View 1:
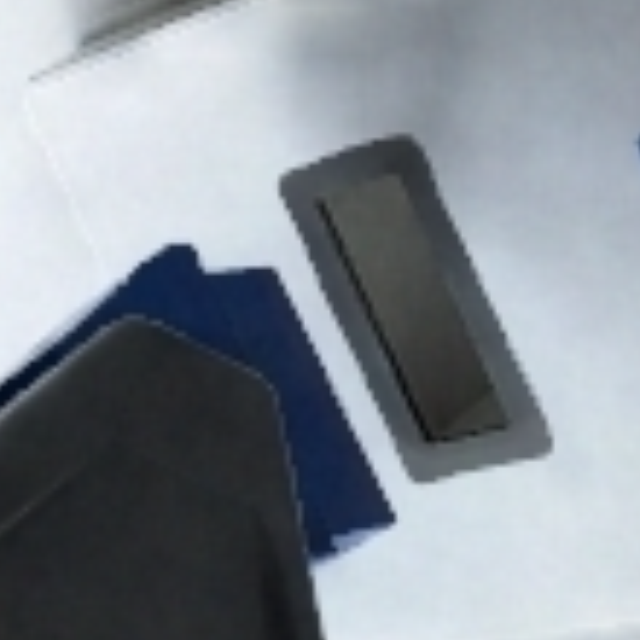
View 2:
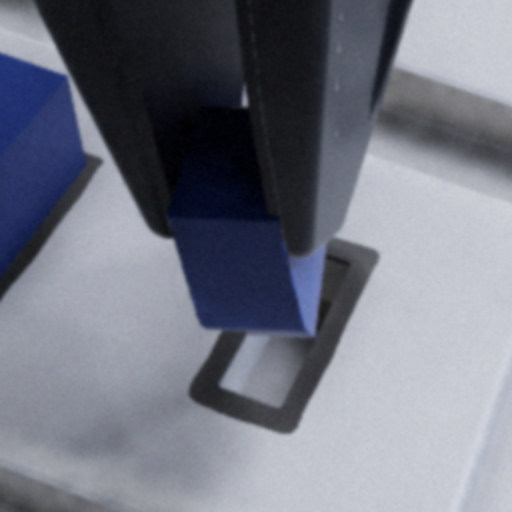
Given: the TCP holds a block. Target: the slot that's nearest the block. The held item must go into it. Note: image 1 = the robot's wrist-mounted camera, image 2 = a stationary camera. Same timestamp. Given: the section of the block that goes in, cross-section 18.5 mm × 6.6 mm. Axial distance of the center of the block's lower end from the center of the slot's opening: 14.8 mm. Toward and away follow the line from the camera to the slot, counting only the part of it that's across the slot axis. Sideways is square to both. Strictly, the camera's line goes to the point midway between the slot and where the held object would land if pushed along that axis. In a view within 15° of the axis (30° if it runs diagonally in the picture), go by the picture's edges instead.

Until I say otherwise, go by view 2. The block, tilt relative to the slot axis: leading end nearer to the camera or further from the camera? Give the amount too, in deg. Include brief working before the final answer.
Leading end at [294, 245]
20 mm back along its center line: [248, 184]
If it were straight, that would be at [295, 124]
The difference has a component of 50.6 px nearer to the camera
At about 8.97 px/mm, that's 50.6 / 8.97 = 5.6 mm
Its tail end leans asin(5.6 / 20) = 16° that way, so its leading end points further from the camera
Answer: further, 16°

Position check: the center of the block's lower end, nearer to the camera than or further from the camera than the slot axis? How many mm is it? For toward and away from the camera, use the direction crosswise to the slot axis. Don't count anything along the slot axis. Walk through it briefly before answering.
View 2: leading end at [294, 245], slot at [288, 321]
View 1: leading end at [298, 415], slot at [412, 312]
Let g be the gap along the axis, d the offset away from view 2's camera, and s the offset to the right in view 2
s ≈ 0.7 mm
In view 2 it looks 7.6 mm out along the axis: 0.49 g + 0.87 d = 7.6
In view 1 it looks 9.8 mm out along the axis: 0.63 g - 0.07 d + 0.77 s = 9.8
Solving: g = 14.7 mm, d = 0.4 mm
Answer: further, 0.4 mm

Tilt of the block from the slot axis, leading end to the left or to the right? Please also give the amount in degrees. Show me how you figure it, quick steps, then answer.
Leading end at [294, 245]
20 mm back along its center line: [248, 184]
If it were straight, that would be at [295, 124]
The difference has a component of 46.2 px to the left
At about 11.49 px/mm, that's 46.2 / 11.49 = 4.0 mm
Its tail end leans asin(4.0 / 20) = 12° that way, so its leading end points to the right
Answer: right, 12°

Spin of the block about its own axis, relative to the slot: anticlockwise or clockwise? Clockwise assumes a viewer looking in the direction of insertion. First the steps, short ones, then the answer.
Across its leading end, its midline runs from [262, 244] to [326, 246]
Matched to the slot, that would run from [265, 236] to [323, 255]
So it's rolled about 16° anticlockwise
Answer: anticlockwise

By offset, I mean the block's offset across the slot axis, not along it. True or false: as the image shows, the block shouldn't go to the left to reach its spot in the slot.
False

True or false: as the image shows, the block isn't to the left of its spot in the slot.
True
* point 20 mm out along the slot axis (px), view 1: [256, 440]
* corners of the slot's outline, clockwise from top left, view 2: [294, 242], [353, 262], [280, 410], [215, 386]
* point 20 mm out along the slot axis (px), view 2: [287, 220]
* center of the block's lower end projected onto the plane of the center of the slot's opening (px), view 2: [294, 317]
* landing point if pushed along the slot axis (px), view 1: [411, 322]
